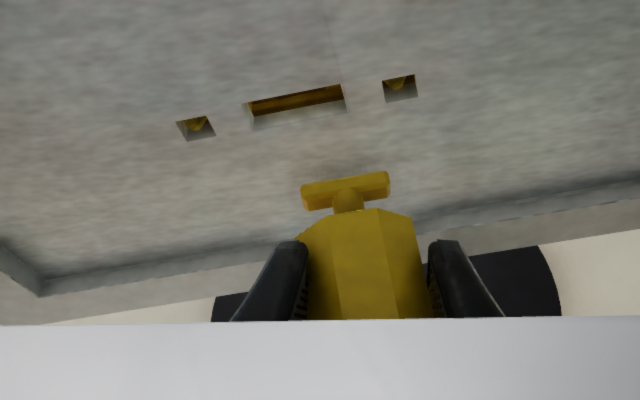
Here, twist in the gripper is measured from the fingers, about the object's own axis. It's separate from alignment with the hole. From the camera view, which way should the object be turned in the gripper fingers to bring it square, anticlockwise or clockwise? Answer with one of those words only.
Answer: clockwise
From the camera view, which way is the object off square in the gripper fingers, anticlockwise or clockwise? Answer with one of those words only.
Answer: anticlockwise
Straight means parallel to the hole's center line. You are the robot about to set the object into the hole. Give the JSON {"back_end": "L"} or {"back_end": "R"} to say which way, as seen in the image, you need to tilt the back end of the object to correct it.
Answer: {"back_end": "L"}
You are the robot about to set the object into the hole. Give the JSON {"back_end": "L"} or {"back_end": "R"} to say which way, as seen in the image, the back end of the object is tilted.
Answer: {"back_end": "R"}
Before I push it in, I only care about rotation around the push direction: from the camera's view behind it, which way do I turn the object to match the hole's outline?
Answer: Counterclockwise
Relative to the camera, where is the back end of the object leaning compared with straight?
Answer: Away from the camera
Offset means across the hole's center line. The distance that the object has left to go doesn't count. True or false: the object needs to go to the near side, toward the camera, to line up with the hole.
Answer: True
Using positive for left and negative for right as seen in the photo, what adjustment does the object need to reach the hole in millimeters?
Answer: +9 mm
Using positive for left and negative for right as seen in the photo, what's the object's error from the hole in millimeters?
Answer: -9 mm
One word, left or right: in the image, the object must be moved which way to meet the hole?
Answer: left
